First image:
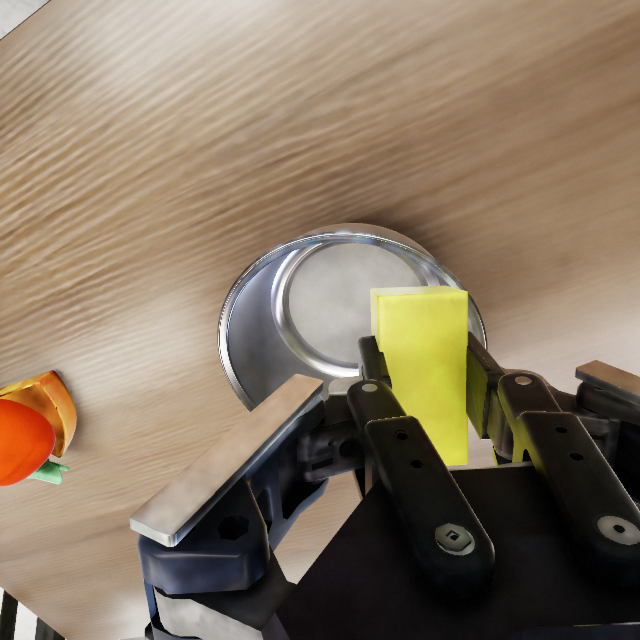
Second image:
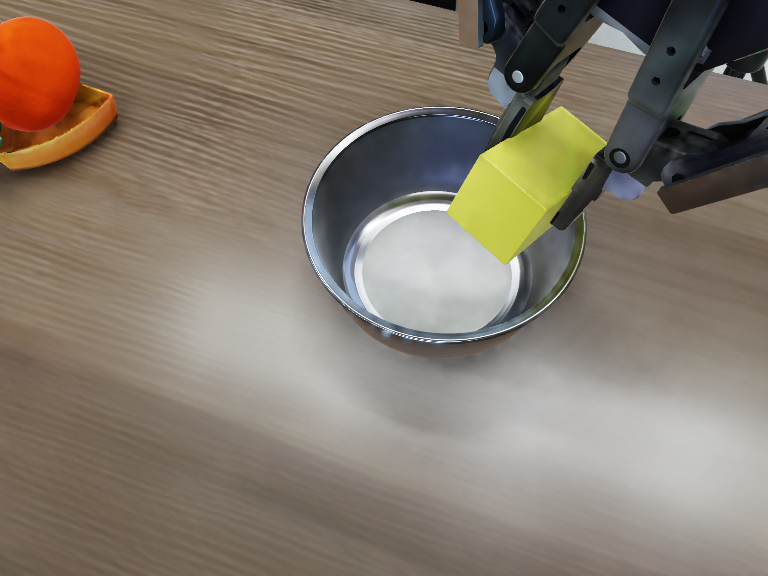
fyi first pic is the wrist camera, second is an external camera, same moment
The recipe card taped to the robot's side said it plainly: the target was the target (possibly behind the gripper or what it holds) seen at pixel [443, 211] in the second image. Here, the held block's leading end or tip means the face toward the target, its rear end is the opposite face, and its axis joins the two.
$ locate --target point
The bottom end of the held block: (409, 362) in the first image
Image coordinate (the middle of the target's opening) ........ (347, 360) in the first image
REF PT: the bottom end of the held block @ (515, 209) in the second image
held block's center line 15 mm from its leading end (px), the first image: (416, 372)
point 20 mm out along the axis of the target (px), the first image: (343, 388)
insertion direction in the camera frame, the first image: [0.14, -0.50, 0.85]
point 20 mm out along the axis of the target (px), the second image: (446, 181)
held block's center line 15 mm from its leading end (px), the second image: (534, 181)
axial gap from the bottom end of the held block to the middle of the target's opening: 16 mm
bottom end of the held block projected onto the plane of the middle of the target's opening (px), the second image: (509, 231)
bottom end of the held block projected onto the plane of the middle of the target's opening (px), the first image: (408, 340)

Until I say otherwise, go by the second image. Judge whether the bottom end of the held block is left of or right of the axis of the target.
right

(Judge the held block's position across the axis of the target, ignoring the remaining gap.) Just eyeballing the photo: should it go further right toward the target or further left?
It should go further left.

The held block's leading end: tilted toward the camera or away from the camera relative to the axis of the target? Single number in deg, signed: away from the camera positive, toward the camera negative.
-14

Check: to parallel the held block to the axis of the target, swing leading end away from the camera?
yes

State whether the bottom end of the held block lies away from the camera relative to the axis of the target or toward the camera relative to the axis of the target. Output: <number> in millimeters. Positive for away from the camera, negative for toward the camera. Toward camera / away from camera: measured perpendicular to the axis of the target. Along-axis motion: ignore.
-4

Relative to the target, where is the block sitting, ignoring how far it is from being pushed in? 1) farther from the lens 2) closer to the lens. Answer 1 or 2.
2

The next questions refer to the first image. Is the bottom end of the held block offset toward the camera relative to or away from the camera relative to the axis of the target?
toward
